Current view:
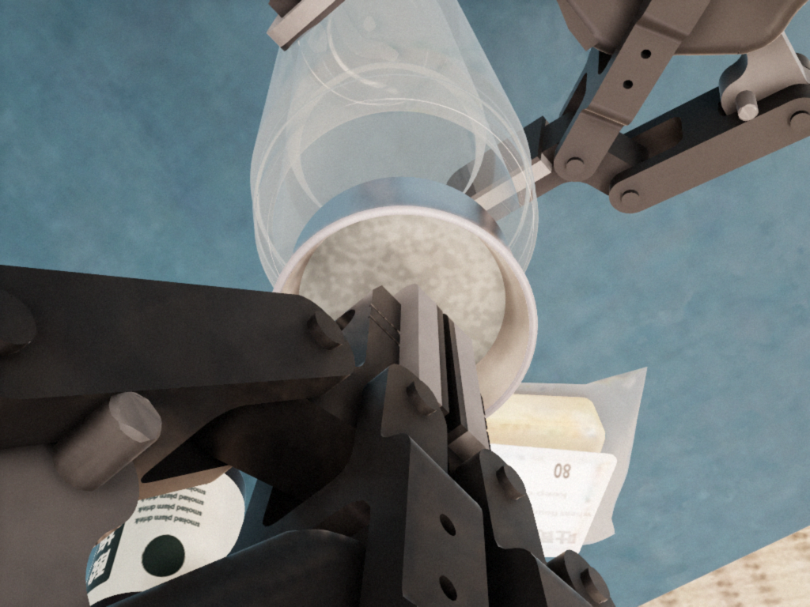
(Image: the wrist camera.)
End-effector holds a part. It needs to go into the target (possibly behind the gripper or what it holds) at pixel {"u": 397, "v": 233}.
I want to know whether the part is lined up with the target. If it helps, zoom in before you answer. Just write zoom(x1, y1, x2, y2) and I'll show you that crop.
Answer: zoom(150, 30, 610, 490)
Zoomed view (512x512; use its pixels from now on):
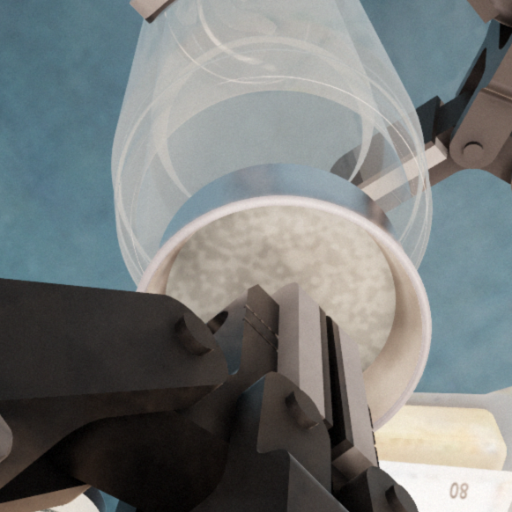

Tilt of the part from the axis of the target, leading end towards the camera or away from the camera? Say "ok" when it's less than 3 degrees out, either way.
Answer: Away

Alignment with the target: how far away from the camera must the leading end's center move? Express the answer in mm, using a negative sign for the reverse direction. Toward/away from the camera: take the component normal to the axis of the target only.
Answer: -6.9

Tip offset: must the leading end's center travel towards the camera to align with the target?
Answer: Yes

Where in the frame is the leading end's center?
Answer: [280, 283]

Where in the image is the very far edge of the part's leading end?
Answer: [294, 389]

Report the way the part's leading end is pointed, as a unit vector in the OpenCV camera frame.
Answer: [-0.01, -0.45, 0.89]

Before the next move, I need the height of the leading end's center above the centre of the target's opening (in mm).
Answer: 10.3

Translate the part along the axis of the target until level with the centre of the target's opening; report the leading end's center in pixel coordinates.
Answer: [276, 257]
